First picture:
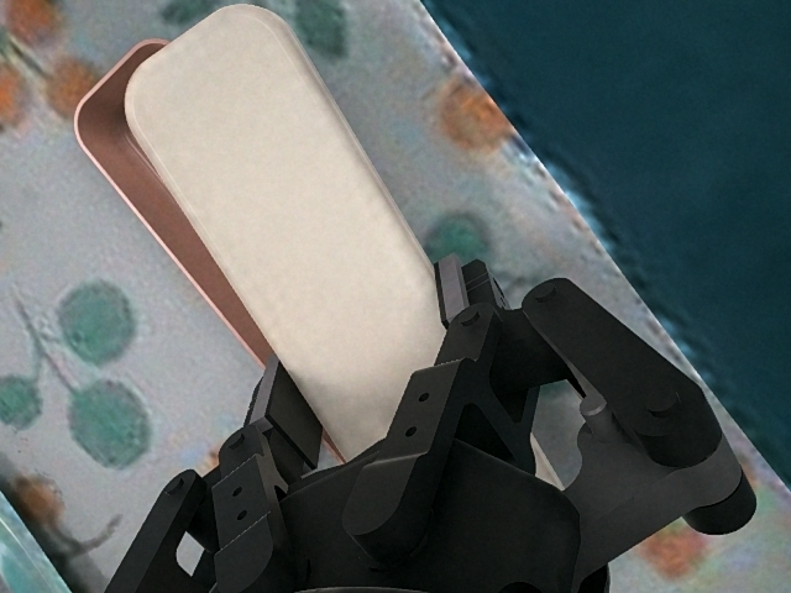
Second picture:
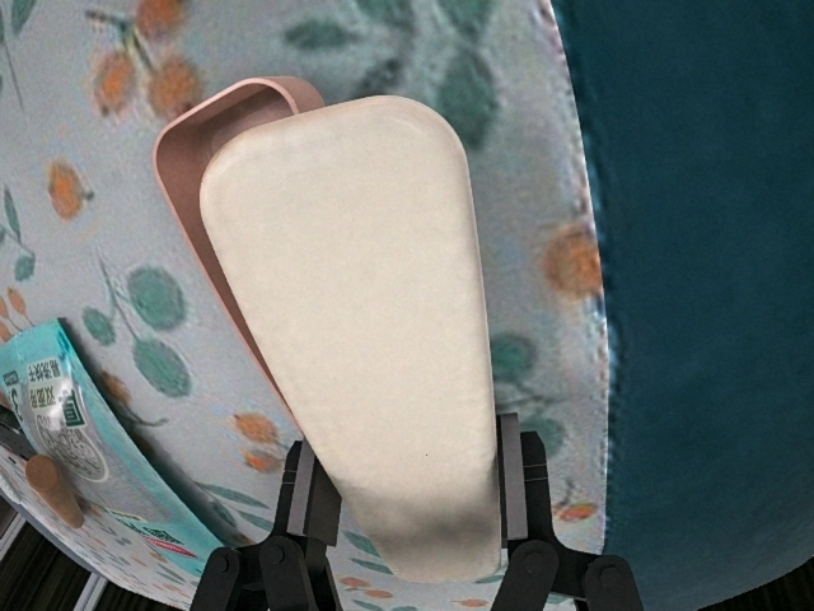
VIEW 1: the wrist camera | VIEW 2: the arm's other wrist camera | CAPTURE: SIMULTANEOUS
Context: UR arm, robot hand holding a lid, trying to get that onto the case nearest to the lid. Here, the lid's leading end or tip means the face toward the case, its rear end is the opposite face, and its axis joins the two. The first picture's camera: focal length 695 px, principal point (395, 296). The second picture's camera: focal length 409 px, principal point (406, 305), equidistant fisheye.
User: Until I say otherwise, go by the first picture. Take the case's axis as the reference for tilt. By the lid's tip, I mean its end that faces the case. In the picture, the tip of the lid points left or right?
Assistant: left
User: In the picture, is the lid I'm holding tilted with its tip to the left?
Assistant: Yes
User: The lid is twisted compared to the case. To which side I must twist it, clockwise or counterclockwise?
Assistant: Counterclockwise
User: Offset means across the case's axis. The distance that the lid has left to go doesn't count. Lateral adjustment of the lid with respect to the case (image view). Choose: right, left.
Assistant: Left
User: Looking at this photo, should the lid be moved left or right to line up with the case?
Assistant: It should be moved left.
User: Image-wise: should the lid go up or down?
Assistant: Up
